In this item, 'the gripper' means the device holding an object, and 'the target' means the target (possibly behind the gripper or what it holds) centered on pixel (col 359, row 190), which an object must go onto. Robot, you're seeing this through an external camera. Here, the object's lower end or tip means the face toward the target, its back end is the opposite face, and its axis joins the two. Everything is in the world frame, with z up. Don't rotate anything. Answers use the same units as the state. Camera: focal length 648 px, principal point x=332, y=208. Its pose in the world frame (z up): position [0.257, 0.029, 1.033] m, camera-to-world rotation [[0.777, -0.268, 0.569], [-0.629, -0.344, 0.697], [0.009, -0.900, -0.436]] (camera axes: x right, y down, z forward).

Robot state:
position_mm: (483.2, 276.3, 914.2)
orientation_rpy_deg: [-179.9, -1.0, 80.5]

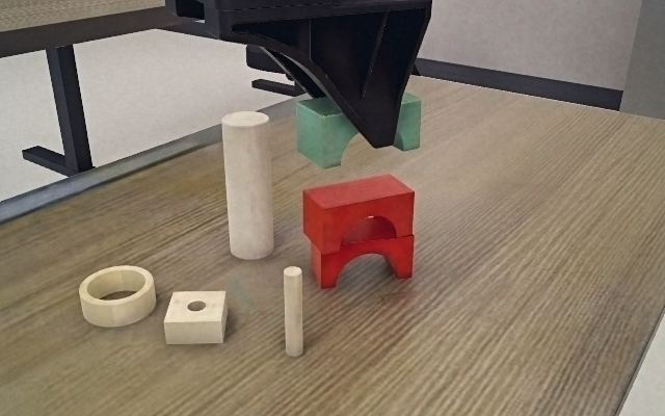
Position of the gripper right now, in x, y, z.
(483.2, 276.3, 914.2)
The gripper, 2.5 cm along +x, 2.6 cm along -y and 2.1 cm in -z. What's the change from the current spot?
(25.0, -26.0, -21.0)
